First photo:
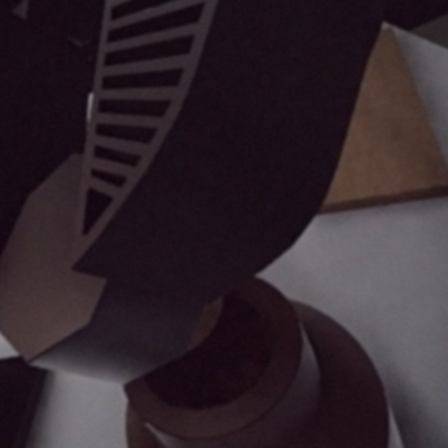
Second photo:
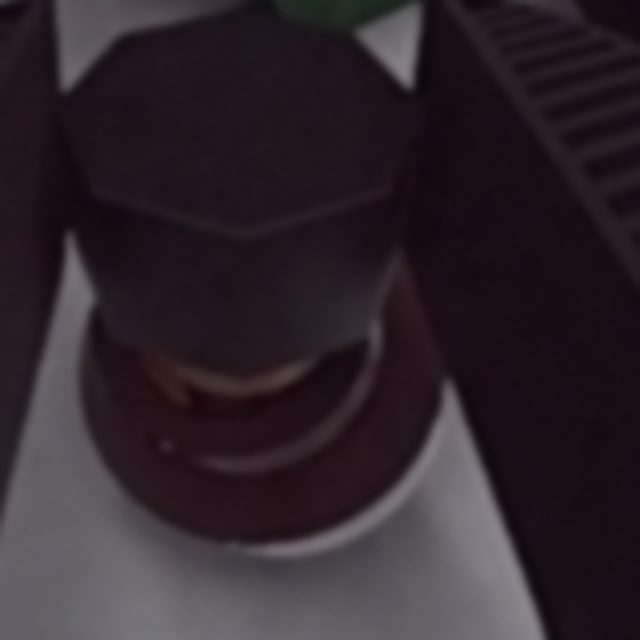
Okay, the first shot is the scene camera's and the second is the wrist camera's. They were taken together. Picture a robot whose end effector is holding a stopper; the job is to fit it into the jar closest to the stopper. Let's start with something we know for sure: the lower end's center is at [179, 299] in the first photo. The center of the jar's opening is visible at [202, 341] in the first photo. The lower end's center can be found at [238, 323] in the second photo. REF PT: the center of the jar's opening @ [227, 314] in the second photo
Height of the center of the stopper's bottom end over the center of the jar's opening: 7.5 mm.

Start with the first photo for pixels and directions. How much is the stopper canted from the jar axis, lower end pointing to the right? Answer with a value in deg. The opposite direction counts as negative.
23

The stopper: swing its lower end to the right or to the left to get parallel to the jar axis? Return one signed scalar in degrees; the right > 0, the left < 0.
-23

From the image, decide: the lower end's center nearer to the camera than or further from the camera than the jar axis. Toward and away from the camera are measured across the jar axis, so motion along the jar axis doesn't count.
Further

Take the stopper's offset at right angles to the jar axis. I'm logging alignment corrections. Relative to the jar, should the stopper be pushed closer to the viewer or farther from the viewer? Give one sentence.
It should be pushed closer to the viewer.

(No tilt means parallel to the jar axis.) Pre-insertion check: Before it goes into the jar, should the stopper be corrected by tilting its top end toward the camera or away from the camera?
Its top end should be tilted 9° away from the camera.

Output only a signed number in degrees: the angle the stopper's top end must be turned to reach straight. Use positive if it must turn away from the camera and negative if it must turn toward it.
9
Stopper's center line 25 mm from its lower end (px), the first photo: [72, 255]
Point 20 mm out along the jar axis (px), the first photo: [155, 269]
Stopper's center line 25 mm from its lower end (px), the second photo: [239, 138]
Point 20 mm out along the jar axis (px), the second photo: [186, 251]
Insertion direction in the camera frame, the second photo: [0.15, 0.50, 0.85]
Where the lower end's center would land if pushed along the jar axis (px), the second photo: [251, 342]
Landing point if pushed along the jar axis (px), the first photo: [194, 323]
